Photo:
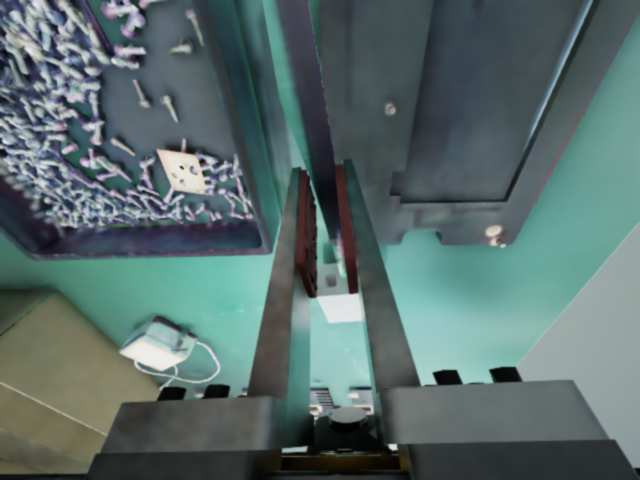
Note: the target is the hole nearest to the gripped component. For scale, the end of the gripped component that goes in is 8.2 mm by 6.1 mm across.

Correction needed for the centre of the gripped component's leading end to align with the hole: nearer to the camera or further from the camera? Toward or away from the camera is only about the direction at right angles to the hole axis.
Further
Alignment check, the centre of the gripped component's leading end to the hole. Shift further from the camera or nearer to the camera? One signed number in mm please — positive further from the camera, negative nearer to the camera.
5
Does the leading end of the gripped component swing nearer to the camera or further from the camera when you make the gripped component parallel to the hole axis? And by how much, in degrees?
1° further
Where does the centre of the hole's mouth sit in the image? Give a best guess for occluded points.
(330, 280)
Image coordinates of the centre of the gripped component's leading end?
(343, 271)
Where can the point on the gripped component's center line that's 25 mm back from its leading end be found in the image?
(338, 248)
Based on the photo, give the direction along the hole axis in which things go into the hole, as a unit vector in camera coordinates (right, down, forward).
[0.18, 0.59, 0.79]
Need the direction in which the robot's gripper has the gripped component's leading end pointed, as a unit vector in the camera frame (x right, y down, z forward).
[0.18, 0.60, 0.78]
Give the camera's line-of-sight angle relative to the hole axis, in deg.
28
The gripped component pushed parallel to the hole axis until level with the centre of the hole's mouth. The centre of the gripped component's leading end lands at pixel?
(345, 283)
